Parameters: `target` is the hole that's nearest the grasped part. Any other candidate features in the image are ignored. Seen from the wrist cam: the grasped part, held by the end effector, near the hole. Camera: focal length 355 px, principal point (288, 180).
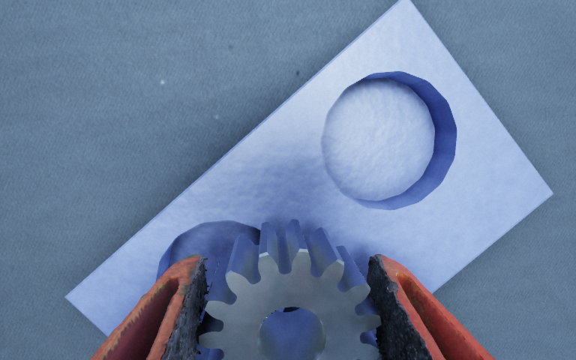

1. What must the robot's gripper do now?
Move the grasped part 19 mm left and 6 mm away from the camera. Then push it straight in.
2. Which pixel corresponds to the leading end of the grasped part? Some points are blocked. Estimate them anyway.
(286, 287)
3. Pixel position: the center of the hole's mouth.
(223, 285)
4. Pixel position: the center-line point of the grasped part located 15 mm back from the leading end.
(289, 314)
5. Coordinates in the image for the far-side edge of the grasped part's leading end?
(279, 352)
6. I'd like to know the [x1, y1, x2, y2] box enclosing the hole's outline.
[156, 220, 290, 346]
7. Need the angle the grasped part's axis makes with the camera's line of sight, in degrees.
26°
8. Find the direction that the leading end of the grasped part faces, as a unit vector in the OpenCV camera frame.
[-0.05, -0.16, 0.99]
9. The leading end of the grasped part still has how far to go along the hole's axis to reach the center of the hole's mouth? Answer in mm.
12 mm
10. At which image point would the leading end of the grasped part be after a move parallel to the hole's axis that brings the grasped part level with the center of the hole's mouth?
(284, 271)
